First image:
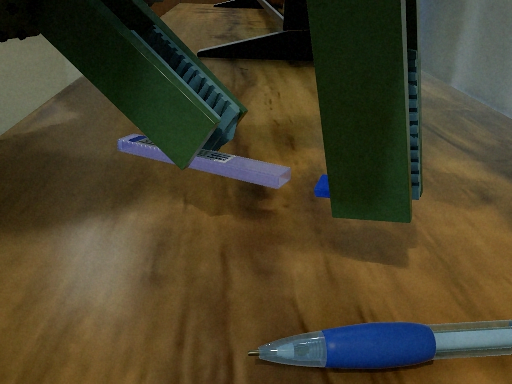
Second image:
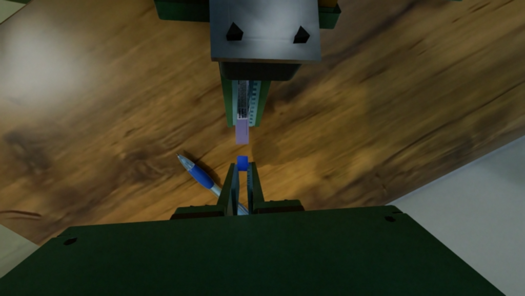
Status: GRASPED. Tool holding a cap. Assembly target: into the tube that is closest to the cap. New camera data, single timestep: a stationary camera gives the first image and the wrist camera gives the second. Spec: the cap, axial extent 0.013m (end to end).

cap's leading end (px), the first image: (318, 185)

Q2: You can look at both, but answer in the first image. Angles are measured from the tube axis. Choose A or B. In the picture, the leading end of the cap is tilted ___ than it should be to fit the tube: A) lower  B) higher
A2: A

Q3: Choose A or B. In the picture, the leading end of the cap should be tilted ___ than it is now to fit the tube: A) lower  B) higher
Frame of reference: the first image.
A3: B

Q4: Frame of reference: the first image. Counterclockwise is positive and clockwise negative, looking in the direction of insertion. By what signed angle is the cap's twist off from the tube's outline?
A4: +15°
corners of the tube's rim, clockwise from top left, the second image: (236, 142), (247, 142), (248, 144), (236, 144)

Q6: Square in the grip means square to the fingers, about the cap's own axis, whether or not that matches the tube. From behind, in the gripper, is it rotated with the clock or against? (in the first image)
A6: against

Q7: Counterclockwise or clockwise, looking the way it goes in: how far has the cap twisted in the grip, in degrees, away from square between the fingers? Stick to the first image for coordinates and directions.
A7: counterclockwise, 10 degrees
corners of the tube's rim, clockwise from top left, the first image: (278, 177), (290, 169), (290, 179), (278, 187)
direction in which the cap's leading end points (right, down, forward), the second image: [-0.02, -0.95, -0.31]
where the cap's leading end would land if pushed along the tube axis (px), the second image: (242, 143)
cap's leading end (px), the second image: (242, 156)
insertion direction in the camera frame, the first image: [-0.88, -0.22, 0.42]
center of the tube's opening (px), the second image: (242, 143)
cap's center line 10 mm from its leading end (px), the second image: (243, 167)
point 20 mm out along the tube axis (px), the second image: (242, 163)
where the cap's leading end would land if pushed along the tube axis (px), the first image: (284, 177)

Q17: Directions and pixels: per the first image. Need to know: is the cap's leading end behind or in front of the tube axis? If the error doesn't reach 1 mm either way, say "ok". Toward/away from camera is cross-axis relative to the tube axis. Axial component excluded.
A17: ok
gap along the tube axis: 0.0125 m

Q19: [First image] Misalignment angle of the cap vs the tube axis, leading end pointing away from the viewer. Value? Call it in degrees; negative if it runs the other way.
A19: 1
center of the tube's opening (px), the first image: (284, 178)
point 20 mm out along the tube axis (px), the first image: (339, 190)
